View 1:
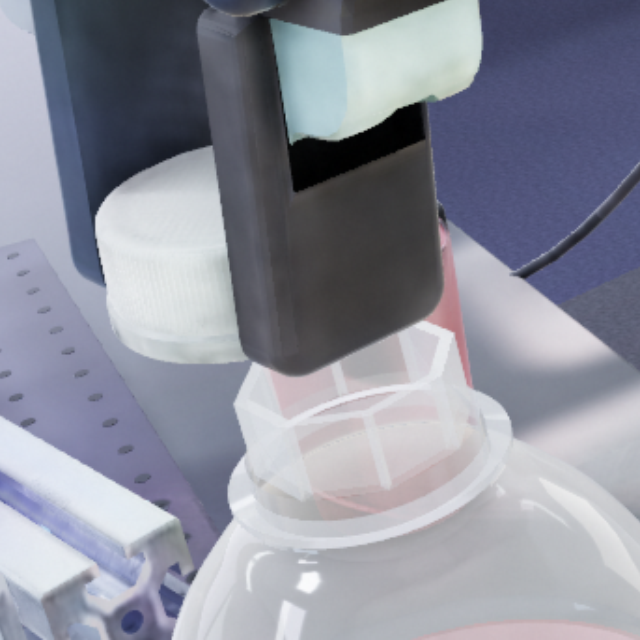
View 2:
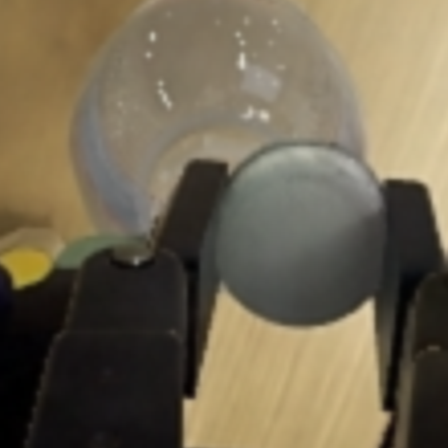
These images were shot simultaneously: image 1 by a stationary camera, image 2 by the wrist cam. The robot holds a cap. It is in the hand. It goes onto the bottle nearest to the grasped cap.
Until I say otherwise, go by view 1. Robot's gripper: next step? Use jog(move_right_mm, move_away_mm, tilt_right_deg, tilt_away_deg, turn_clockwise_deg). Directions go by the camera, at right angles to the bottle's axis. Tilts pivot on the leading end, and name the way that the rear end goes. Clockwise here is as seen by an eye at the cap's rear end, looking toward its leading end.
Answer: jog(7.7, -10.8, -4, 4, 0)
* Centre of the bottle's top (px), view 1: (344, 367)
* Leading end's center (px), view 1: (247, 294)
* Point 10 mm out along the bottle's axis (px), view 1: (321, 282)
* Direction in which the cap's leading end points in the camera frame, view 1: [0.13, 0.89, 0.43]
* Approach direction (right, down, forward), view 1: [0.20, 0.90, 0.38]
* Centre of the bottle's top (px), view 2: (222, 212)
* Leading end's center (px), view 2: (303, 222)
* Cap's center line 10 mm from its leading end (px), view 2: (302, 243)
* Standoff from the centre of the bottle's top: 6.3 mm
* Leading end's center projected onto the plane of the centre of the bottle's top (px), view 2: (300, 211)
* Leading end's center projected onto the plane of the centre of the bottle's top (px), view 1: (262, 346)

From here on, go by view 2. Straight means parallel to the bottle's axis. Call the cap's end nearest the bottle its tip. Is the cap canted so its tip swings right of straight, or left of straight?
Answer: Right

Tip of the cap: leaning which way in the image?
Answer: Right
